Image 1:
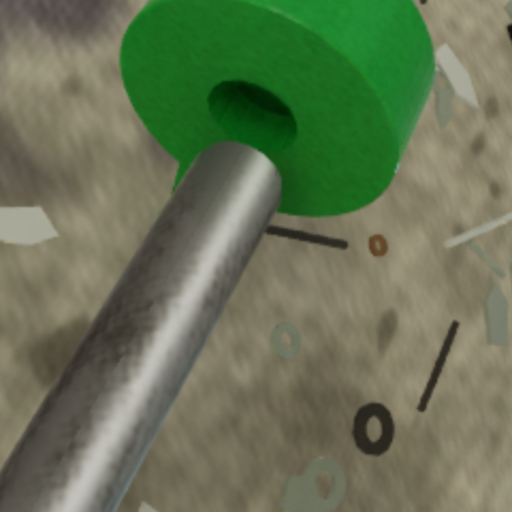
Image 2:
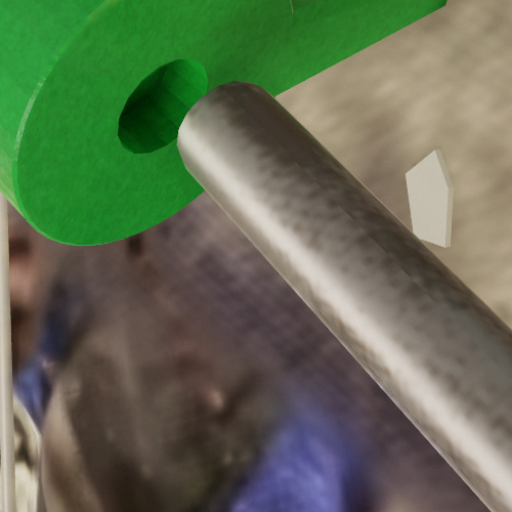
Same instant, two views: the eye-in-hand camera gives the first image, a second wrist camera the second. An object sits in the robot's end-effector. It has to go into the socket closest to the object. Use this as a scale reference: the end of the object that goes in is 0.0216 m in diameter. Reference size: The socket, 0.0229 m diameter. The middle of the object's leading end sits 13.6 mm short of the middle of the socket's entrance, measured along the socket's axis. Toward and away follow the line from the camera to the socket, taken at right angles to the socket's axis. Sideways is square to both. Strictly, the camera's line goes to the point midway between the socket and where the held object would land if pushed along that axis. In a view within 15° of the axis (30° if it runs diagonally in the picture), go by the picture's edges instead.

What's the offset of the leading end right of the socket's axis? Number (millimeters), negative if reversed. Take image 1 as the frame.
4.6
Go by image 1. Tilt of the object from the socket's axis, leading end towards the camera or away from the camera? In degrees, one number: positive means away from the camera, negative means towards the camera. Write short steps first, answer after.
If it were straight, the object would be seen about 56° from end-on
It's seen about 51° from end-on
Its back end leans 56 - 51 = 5° towards the camera, so its leading end points away from the camera
=> 5
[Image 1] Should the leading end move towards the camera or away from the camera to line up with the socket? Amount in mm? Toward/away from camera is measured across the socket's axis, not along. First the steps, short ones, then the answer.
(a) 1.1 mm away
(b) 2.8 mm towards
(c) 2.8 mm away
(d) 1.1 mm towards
Image 1: leading end at (241,173), socket at (252,116)
Image 2: leading end at (219,122), socket at (163,107)
Let g be the gap along the axis, d the offset away from image 1's camera, and s the offset to the right in image 1
s ≈ 4.6 mm
In image 1 it looks 12.4 mm out along the axis: 0.79 g + 0.61 d - 0.01 s = 12.4
In image 2 it looks -5.1 mm across the axis (down is positive): -0.76 d - 0.65 s = -5.1
Solving: g = 13.6 mm, d = 2.8 mm
=> b
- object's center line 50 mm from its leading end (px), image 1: (143,344)
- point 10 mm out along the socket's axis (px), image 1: (234,146)
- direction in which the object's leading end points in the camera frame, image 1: [0.43, -0.74, 0.51]
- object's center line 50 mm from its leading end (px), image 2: (384,294)
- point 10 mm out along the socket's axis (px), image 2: (194,134)
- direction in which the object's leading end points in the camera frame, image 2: [-0.53, -0.59, 0.61]
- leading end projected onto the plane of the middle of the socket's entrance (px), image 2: (176,85)
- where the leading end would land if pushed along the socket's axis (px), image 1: (265,132)
